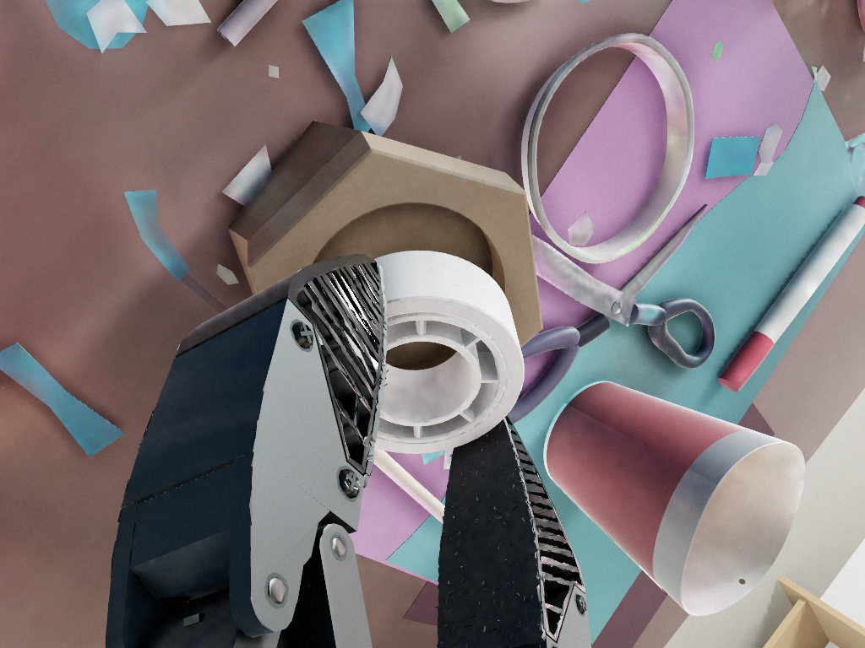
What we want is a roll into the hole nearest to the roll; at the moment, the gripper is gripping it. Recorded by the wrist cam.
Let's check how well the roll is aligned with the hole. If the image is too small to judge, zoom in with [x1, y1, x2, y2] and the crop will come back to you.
[120, 110, 540, 530]
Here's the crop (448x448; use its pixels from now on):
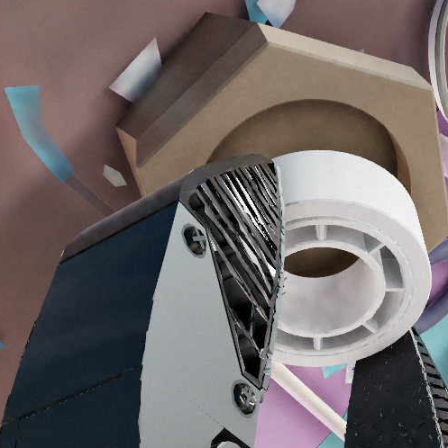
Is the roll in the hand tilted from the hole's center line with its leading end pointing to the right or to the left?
right
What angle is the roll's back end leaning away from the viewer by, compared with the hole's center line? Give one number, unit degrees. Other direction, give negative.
5
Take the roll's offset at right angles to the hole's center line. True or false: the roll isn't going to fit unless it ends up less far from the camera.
True
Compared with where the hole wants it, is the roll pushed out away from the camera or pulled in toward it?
Pushed out
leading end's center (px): (315, 237)
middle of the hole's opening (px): (306, 203)
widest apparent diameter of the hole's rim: 219 px
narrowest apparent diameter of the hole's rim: 191 px
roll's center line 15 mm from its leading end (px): (319, 276)
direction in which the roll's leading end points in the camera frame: [-0.07, -0.61, 0.79]
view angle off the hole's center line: 29°
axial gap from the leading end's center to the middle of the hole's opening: 12.3 mm
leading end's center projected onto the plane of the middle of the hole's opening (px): (306, 215)
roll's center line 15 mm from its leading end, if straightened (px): (328, 268)
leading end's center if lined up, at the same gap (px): (315, 225)
